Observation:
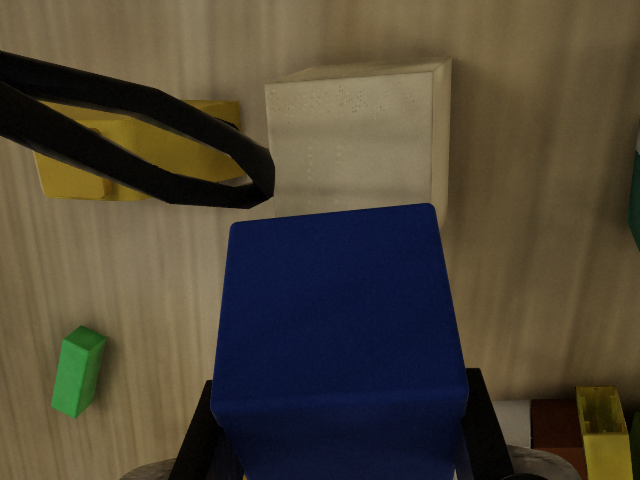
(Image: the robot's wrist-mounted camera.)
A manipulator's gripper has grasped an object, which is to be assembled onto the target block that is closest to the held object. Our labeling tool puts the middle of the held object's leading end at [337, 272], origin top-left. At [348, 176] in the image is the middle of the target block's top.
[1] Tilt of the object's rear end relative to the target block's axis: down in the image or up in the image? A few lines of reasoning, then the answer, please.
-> Leading end at [337, 272]
50 mm back along its center line: [341, 449]
If it were straight, that would be at [277, 374]
The difference has a component of 84.3 px down in the image
At about 3.77 px/mm, that's 84.3 / 3.77 = 22.4 mm
Its rear end leans asin(22.4 / 50) = 27° that way, so its leading end points up in the image
Answer: down
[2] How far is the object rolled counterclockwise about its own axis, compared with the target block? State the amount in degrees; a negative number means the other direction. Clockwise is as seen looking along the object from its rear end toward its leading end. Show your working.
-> Across its leading end, its midline runs from [247, 277] to [430, 267]
Matched to the target block, that would run from [247, 279] to [430, 266]
So it's rolled about 1° clockwise
Answer: -1
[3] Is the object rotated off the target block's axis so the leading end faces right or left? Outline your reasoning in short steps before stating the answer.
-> Leading end at [337, 272]
50 mm back along its center line: [341, 449]
If it were straight, that would be at [277, 374]
The difference has a component of 54.8 px right
At about 4.51 px/mm, that's 54.8 / 4.51 = 12.2 mm
Its rear end leans asin(12.2 / 50) = 14° that way, so its leading end points left
Answer: left
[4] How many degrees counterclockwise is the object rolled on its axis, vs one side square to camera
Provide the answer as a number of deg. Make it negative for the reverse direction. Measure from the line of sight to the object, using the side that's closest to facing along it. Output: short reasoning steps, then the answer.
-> Across its leading end, its midline runs from [247, 277] to [430, 267]
Square to the camera, that would run from [246, 274] to [429, 271]
So it's rolled about 4° counterclockwise
Answer: 4
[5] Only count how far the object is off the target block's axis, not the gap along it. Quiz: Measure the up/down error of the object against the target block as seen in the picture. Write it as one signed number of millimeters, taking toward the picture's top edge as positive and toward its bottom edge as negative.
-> -16.4 mm
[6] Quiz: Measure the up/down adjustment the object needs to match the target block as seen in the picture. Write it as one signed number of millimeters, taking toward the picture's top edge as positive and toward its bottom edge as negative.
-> +16.4 mm
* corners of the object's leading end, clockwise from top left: [227, 212], [434, 198], [426, 321], [263, 329]
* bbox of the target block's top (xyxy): [261, 72, 434, 273]
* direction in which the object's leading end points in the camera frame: [0.00, -0.76, 0.65]
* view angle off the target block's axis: 22 deg
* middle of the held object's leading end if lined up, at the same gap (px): [316, 215]
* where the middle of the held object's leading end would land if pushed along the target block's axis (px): [365, 226]
